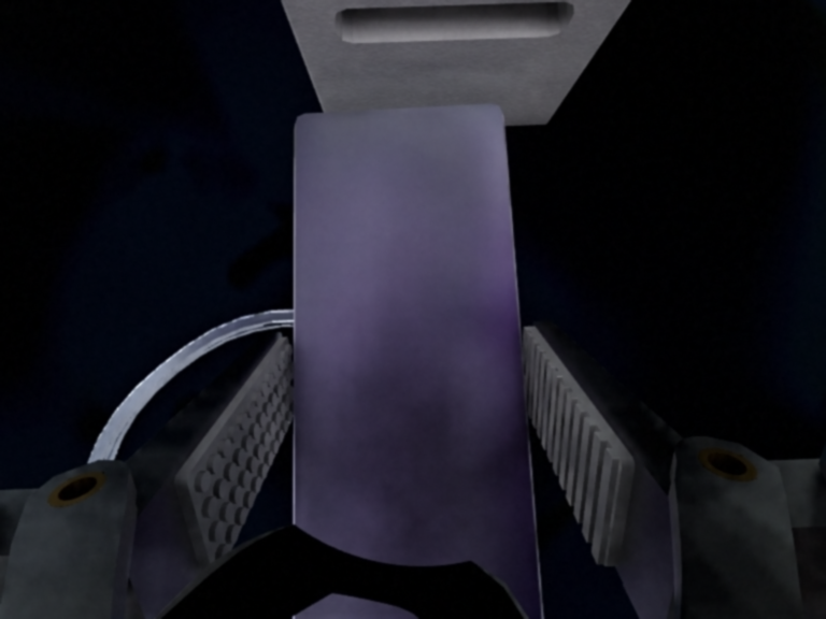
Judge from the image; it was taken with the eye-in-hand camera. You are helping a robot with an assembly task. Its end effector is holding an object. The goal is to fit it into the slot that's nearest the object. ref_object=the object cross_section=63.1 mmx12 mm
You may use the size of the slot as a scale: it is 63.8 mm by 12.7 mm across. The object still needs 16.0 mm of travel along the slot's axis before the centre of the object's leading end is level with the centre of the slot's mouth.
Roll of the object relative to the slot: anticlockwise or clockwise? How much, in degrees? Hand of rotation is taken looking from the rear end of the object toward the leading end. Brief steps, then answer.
Across its leading end, its midline runs from [299, 119] to [498, 109]
Matched to the slot, that would run from [299, 117] to [497, 111]
So it's rolled about 2° anticlockwise
So: anticlockwise, 2°

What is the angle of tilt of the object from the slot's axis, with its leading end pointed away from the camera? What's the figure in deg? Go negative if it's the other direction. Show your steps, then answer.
Leading end at [398, 114]
50 mm back along its center line: [404, 273]
If it were straight, that would be at [406, 276]
The difference has a component of 2.5 px nearer to the camera
At about 0.5 px/mm, that's 2.5 / 0.5 = 5.0 mm
Its rear end leans asin(5.0 / 50) = 6° that way, so its leading end points further from the camera
So: 6

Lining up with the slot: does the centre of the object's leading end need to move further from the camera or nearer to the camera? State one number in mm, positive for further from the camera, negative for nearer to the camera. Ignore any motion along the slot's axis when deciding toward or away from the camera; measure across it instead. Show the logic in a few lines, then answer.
Leading end at [398, 114], slot at [453, 23]
Gap along the axis ≈ 16.0 mm
Pushed straight in, it lands at [396, 64]
Its miss has a component of 35.5 px further from the camera
Scale that way ≈ 2.37 px/mm
Offset = 35.5 / 2.37 = 15.0 mm
So: -15.0
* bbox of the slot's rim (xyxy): [330, 1, 580, 43]
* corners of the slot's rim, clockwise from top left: [330, 9], [580, 1], [562, 36], [338, 43]
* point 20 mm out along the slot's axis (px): [457, 95]
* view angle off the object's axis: 56°
